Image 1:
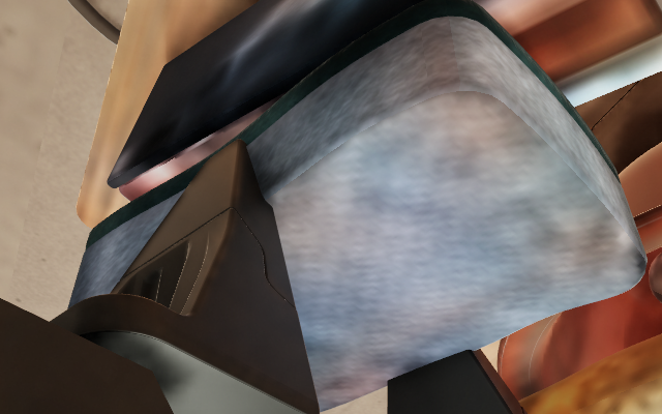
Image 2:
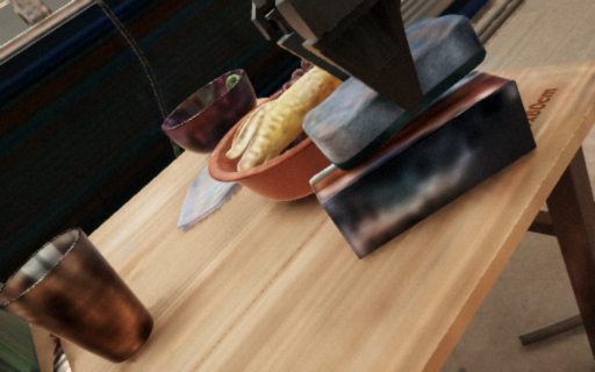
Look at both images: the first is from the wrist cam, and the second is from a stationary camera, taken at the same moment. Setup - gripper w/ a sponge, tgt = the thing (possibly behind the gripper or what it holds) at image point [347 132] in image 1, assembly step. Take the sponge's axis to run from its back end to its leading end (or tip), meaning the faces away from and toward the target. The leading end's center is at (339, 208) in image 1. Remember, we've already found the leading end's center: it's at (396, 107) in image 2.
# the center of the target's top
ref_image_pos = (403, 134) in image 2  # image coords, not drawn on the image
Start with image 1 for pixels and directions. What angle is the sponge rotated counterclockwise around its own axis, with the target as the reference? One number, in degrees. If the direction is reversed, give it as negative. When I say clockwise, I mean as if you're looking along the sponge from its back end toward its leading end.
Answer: 2
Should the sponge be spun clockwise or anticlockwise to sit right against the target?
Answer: clockwise
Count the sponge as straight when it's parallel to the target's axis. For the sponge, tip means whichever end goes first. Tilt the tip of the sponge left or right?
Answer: Right
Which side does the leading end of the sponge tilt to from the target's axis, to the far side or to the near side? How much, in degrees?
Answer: far side, 1 degree
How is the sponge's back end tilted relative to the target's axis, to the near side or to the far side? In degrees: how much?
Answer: near side, 1 degree
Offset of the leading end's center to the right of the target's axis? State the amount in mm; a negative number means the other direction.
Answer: 2
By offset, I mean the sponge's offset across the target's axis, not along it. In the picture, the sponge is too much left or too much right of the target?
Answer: Too much right
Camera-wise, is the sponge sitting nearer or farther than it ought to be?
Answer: farther
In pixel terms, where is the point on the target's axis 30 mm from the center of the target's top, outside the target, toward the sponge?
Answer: (326, 231)
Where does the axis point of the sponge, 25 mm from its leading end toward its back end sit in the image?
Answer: (339, 300)
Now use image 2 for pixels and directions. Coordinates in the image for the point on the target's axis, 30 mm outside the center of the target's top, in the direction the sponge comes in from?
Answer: (383, 95)
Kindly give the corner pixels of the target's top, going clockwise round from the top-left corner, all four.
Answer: (307, 179), (476, 68), (516, 79), (322, 206)
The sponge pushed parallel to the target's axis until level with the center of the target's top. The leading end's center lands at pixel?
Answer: (405, 126)
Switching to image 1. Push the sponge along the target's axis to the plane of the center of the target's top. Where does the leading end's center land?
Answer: (348, 160)
